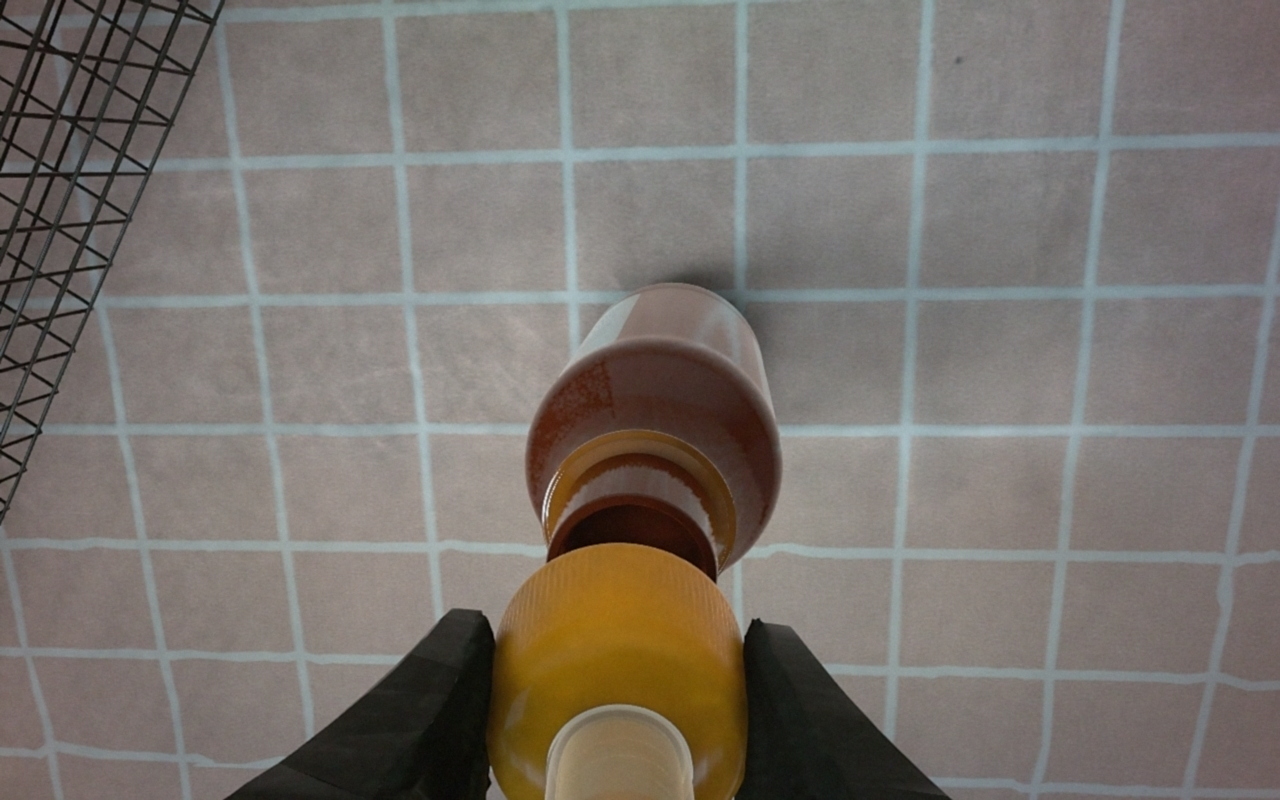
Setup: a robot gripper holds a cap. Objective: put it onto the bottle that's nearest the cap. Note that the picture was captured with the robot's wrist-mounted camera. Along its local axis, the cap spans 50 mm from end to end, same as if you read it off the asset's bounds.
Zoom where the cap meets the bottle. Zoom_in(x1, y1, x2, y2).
zoom_in(370, 290, 880, 800)
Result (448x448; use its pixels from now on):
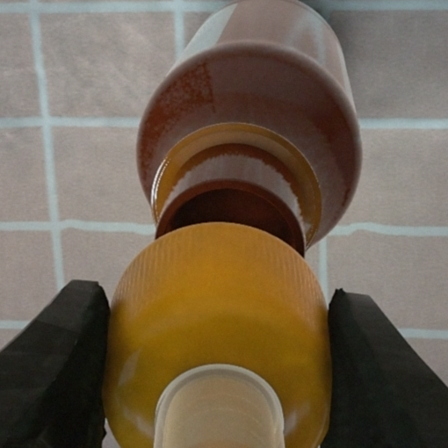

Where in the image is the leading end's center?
(218, 320)

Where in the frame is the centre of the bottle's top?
(228, 250)

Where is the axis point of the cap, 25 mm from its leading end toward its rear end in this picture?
(215, 434)

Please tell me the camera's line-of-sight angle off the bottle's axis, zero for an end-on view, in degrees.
26°

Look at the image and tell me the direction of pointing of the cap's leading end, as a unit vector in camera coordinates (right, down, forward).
[0.00, -0.27, 0.96]

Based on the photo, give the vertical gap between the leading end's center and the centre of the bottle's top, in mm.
12.6 mm

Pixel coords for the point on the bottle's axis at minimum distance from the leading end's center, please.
(221, 288)

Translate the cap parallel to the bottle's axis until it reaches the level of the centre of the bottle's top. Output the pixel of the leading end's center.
(226, 279)

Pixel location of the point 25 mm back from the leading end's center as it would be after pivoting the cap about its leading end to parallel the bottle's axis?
(197, 431)

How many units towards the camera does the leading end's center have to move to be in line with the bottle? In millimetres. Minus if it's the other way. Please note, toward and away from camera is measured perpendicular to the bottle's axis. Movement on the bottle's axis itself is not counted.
5.3

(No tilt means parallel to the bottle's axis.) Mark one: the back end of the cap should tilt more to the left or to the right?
left

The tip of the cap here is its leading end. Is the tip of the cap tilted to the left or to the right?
The tip is tilted to the left.
